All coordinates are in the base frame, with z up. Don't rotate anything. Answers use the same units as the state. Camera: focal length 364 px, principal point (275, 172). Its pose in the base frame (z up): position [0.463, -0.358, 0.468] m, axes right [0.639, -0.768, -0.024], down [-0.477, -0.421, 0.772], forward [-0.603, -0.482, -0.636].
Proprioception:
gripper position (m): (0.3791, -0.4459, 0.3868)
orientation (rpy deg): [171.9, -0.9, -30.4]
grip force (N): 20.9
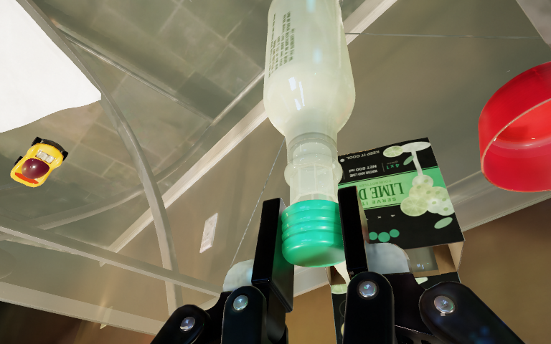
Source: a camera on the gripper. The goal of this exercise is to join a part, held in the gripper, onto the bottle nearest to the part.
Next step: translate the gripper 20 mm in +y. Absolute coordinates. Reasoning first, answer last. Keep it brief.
Now at (0.3791, -0.4459, 0.3868)
Move by (0.0000, 0.0200, 0.0000)
x: 0.3791 + 0.0000 = 0.3791
y: -0.4459 + 0.0200 = -0.4259
z: 0.3868 + 0.0000 = 0.3868
So: (0.3791, -0.4259, 0.3868)
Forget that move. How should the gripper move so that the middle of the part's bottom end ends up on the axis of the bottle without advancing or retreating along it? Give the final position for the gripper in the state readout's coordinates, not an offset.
(0.3764, -0.4494, 0.3868)
